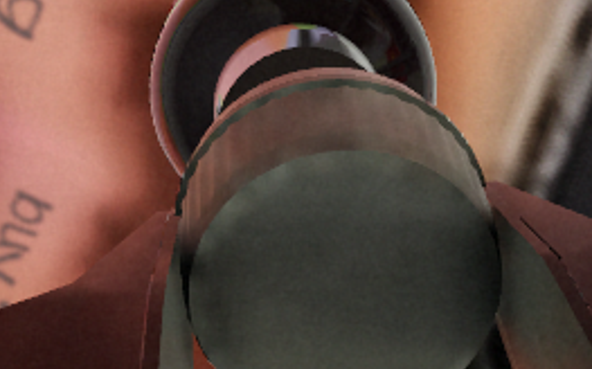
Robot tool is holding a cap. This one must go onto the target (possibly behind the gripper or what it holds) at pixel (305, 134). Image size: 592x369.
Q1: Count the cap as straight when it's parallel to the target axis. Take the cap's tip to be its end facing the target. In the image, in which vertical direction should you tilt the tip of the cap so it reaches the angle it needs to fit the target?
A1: Down
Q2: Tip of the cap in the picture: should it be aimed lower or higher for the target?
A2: lower
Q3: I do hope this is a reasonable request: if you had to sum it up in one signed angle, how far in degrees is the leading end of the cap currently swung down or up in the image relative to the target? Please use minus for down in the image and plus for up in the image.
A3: +12°
